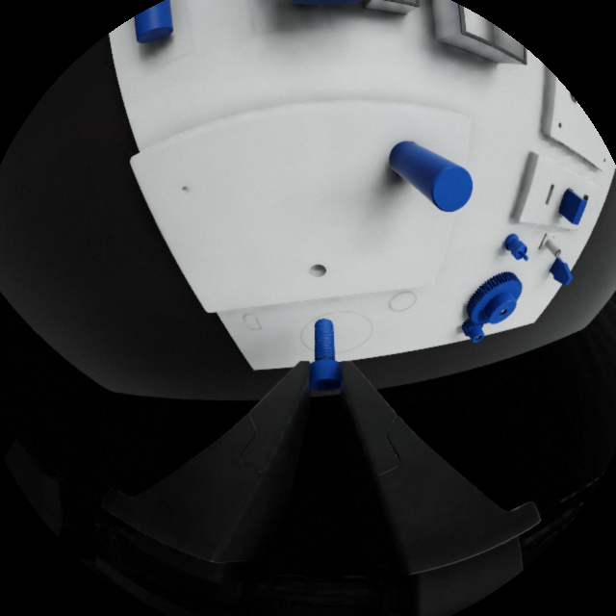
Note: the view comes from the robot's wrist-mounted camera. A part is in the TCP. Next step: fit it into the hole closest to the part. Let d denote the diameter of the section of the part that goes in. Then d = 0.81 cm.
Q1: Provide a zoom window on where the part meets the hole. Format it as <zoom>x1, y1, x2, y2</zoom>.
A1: <zoom>210, 250, 410, 450</zoom>
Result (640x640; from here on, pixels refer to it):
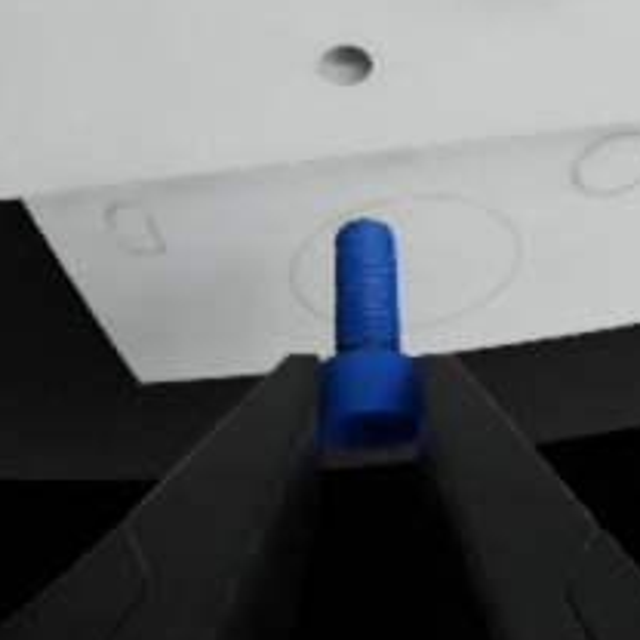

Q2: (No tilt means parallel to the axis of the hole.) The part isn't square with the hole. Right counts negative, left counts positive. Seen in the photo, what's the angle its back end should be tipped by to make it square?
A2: -4.6°

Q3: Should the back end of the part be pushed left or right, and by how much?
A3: Right, 4.6°
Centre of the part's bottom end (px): (365, 237)
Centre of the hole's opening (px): (344, 67)
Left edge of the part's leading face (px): (334, 239)
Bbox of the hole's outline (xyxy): [318, 47, 371, 87]
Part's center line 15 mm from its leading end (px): (367, 333)
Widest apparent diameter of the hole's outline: 53 px
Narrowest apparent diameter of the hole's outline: 40 px
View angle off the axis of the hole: 40.3°
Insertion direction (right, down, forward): [-0.06, -0.75, 0.66]
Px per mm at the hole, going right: 5.9
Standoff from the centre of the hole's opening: 36 mm
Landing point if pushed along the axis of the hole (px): (342, 67)
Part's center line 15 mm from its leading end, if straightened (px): (377, 332)
